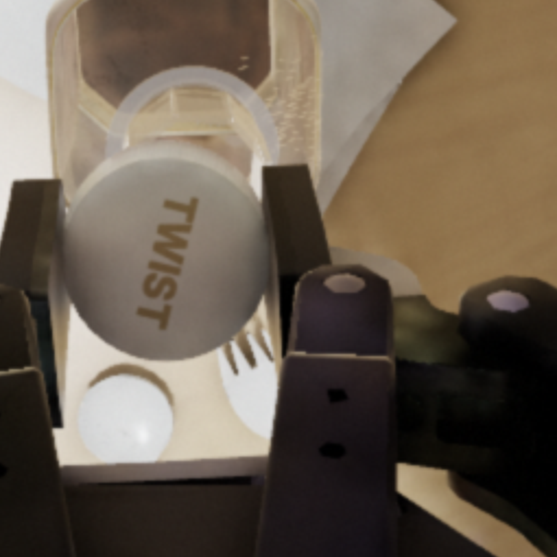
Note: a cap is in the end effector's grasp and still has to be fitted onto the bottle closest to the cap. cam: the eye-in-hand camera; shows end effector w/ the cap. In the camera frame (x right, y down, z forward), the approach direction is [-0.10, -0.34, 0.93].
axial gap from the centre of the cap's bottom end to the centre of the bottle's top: 21 mm
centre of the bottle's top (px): [198, 184]
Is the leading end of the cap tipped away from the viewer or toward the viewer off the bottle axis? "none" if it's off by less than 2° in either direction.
away
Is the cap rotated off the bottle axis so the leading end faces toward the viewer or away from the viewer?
away
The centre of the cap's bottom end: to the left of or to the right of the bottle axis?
left
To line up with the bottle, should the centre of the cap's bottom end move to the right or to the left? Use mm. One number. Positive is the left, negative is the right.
-6
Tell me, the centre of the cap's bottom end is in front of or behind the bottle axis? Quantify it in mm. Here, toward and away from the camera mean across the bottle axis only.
behind, 2 mm
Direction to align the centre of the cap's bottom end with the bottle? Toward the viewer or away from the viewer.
toward
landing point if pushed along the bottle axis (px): [163, 198]
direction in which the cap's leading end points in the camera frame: [-0.09, -0.11, 0.99]
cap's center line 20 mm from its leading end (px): [165, 257]
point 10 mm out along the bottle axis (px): [201, 203]
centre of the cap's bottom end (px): [165, 241]
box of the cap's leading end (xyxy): [63, 140, 266, 340]
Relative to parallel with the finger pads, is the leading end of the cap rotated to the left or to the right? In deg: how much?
0°
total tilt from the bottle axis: 14°
